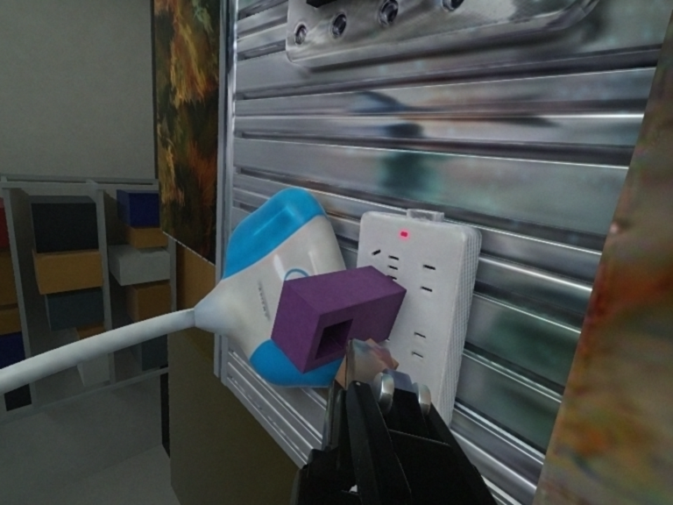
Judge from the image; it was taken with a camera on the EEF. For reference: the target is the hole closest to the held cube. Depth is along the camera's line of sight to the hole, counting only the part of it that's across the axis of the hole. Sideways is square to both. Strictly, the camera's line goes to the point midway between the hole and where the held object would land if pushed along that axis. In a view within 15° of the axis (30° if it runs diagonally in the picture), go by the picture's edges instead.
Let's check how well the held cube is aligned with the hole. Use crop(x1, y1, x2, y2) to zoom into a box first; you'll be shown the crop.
crop(290, 290, 400, 400)
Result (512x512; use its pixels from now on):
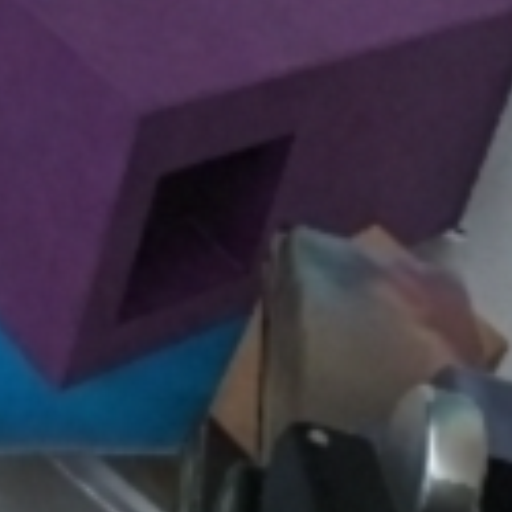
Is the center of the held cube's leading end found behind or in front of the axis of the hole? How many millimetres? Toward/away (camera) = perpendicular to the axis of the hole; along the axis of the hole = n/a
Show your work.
Leading end at (293, 315), hole at (206, 228)
Gap along the axis ≈ 12.4 mm
Pushed straight in, it lands at (220, 245)
Its miss has a component of 21.5 px away from the viewer
Scale that way ≈ 4.39 px/mm
Offset = 21.5 / 4.39 = 4.9 mm
So: behind, 4.9 mm
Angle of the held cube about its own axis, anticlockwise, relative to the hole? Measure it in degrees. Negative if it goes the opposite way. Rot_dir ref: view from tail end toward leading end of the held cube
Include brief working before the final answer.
Across its leading end, its midline runs from (263, 377) to (324, 250)
Matched to the hole, that would run from (263, 377) to (324, 250)
So it's rolled about 0°
So: 0
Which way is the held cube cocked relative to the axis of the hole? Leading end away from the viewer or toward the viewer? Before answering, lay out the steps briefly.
If it were straight, the held cube would be seen about 64° from end-on
It's seen about 72° from end-on
Its tail end leans 72 - 64 = 8° away from the viewer, so its leading end points toward the viewer
So: toward
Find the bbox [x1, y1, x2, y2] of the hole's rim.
[113, 131, 297, 327]
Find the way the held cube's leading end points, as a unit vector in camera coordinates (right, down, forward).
[-0.68, -0.53, 0.51]
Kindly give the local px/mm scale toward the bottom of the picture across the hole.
9.1
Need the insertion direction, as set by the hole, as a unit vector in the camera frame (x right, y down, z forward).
[-0.64, -0.46, 0.62]
